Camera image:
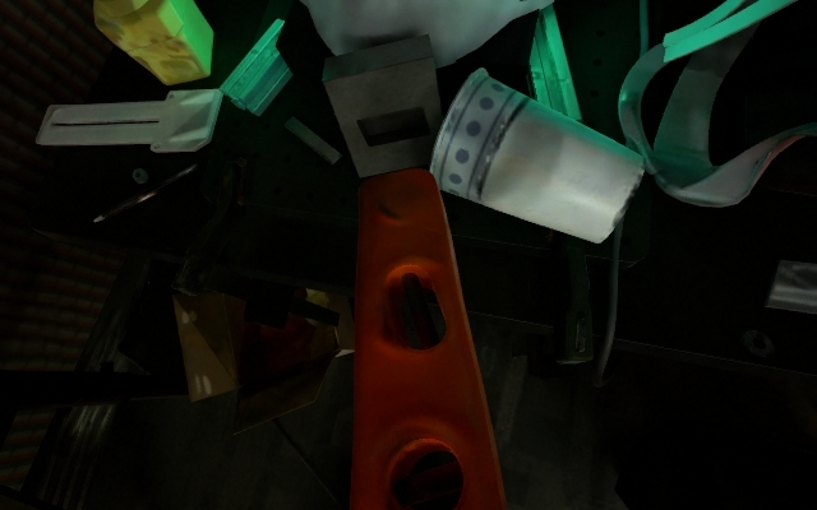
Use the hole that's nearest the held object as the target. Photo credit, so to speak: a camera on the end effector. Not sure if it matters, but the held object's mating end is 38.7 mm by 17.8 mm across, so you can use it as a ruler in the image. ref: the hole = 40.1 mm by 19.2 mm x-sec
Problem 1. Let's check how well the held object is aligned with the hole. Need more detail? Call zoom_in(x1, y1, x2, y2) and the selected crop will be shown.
zoom_in(90, 20, 580, 510)
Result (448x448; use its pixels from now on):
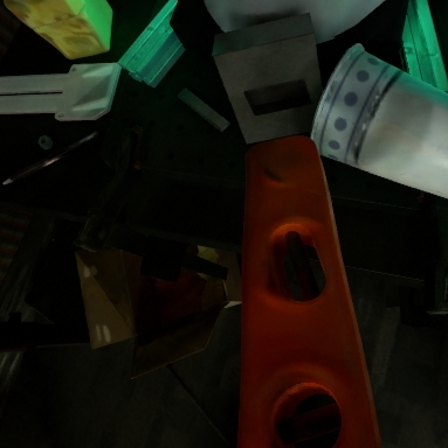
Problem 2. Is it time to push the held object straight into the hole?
No. Shift the held object 0.7 mm to the left. Then slide it straight in.
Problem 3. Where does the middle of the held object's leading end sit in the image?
(283, 149)
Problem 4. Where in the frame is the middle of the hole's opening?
(278, 98)
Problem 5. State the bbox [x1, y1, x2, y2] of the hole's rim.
[243, 78, 311, 115]
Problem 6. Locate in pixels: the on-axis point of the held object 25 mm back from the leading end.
(286, 182)
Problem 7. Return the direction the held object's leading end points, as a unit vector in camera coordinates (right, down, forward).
[-0.08, -0.78, 0.62]
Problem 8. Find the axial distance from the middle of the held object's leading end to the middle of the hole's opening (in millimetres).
48.7
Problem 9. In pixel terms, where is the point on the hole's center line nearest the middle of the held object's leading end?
(282, 149)
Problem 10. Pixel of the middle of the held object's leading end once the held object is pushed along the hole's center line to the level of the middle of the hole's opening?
(279, 98)
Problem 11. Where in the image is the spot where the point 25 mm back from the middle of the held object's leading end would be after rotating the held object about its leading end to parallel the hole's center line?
(286, 182)
